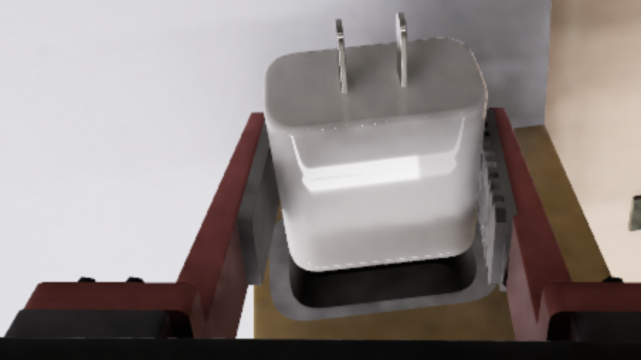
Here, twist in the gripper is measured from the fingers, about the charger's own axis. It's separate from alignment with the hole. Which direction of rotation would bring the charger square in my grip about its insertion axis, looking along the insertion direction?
Clockwise
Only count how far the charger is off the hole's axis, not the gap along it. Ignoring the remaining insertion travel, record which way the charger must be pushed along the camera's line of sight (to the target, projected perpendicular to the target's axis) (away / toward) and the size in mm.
Away, 4 mm
